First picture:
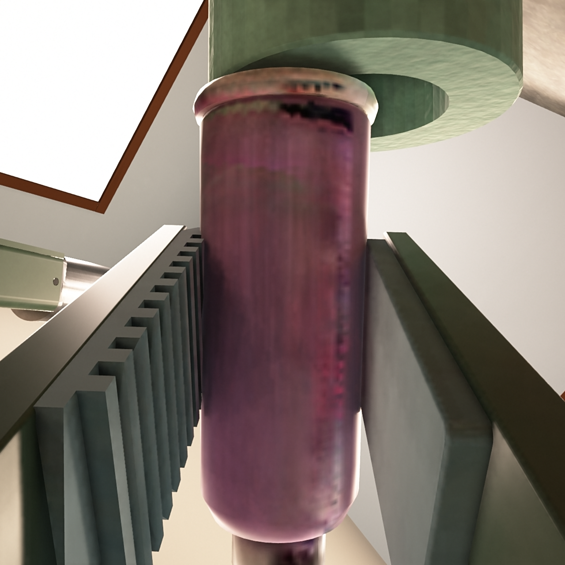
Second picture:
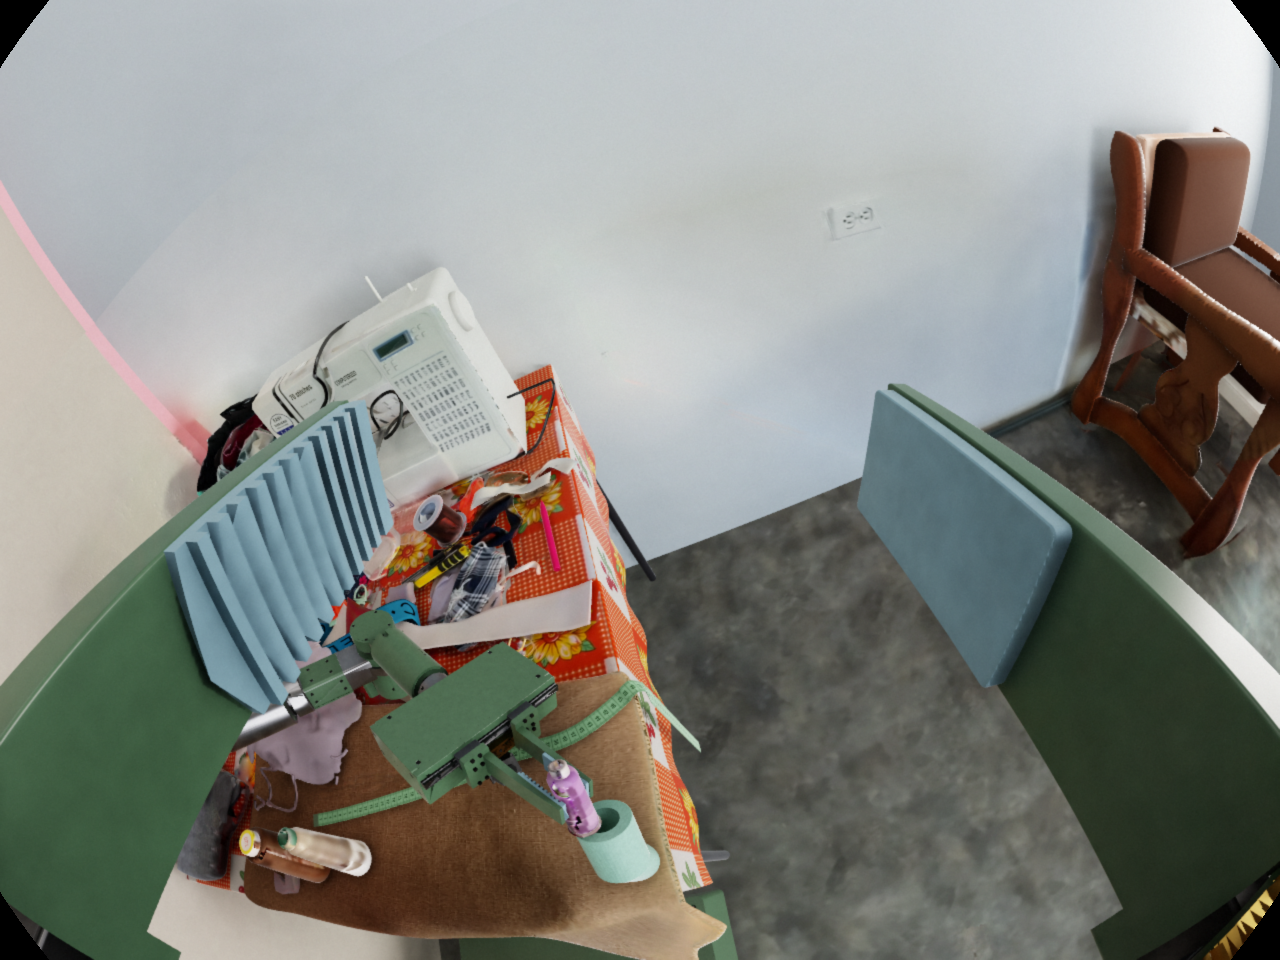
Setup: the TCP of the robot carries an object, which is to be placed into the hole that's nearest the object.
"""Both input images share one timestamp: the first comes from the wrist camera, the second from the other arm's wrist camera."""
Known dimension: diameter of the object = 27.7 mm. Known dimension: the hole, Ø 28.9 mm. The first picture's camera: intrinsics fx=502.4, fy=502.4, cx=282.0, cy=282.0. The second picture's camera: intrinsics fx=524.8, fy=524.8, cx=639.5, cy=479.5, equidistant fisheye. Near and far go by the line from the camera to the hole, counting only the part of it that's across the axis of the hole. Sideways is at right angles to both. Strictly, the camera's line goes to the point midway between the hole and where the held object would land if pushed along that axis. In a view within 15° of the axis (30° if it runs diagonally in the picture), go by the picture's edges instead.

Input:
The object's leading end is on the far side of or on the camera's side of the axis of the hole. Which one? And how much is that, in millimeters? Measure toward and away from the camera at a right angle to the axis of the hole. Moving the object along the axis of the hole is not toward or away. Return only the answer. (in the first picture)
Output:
camera's side, 8.4 mm

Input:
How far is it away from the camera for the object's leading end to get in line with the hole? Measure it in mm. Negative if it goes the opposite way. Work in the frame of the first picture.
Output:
+8.4

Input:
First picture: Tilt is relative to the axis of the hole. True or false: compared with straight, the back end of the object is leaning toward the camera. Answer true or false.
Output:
false

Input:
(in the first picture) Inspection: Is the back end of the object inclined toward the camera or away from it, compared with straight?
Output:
The back end is inclined 3° away from the camera.

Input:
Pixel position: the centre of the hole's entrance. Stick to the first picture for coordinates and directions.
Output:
(358, 112)

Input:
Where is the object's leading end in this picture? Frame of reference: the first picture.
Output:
(285, 102)

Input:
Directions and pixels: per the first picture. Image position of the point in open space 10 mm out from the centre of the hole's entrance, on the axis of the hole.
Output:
(358, 172)

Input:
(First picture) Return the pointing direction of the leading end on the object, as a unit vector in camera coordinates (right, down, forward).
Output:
[0.00, -1.00, -0.03]

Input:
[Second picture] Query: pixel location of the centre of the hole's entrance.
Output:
(602, 820)

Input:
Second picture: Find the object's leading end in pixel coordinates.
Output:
(584, 825)

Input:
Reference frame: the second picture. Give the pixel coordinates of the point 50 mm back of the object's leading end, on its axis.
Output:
(566, 783)

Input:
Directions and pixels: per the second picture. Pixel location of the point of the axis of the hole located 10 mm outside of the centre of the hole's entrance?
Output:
(598, 812)

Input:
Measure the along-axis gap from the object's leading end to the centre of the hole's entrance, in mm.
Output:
1.4 mm

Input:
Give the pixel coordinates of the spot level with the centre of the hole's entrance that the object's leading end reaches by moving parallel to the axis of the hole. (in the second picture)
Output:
(585, 826)

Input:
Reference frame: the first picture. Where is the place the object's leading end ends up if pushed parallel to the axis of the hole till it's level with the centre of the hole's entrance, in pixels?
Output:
(285, 93)
